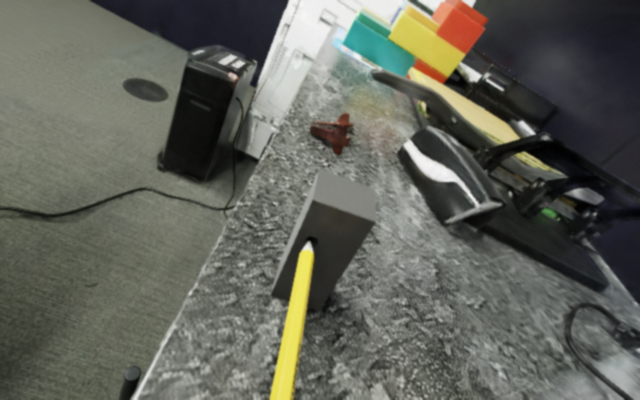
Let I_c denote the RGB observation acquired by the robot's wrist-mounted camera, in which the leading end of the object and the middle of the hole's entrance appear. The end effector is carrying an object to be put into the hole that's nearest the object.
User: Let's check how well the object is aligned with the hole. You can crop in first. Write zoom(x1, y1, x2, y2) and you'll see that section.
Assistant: zoom(270, 200, 370, 300)
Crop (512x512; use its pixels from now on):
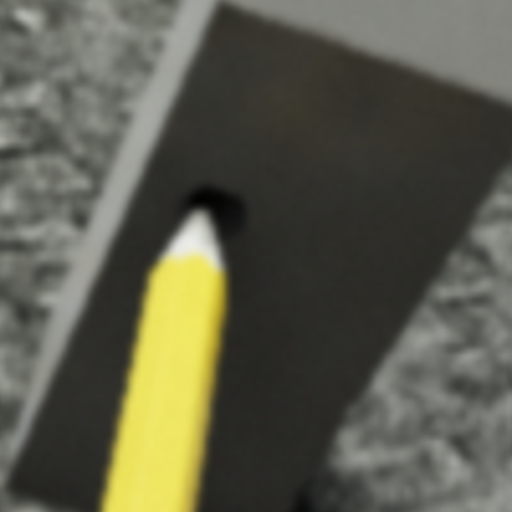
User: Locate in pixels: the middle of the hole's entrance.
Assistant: [212, 214]
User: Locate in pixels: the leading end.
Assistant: [201, 214]
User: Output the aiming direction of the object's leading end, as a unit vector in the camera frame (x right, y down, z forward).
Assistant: [0.08, -0.52, 0.85]
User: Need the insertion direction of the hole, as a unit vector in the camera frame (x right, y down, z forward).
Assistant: [0.11, -0.59, 0.80]
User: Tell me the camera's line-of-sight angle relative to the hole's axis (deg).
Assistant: 45 degrees
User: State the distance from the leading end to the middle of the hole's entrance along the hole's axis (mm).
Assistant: 4.8 mm
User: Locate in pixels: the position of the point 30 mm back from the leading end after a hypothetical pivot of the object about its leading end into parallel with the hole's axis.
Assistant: [156, 447]
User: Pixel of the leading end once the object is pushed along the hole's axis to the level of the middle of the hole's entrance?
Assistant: [207, 182]
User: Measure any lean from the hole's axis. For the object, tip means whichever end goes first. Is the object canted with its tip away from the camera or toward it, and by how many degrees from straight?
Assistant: Tip away from the camera, 5°
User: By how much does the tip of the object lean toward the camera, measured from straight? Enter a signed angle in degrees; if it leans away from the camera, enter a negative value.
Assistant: -5°
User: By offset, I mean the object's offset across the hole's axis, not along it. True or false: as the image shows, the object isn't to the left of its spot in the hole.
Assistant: False
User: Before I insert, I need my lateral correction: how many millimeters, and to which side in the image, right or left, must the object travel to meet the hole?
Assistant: 1.2 mm, right
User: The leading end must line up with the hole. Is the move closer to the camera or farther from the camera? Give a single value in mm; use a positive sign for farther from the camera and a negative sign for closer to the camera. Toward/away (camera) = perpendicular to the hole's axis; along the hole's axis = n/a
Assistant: 4.6
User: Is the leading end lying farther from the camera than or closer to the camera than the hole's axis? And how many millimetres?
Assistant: Closer, 4.6 mm
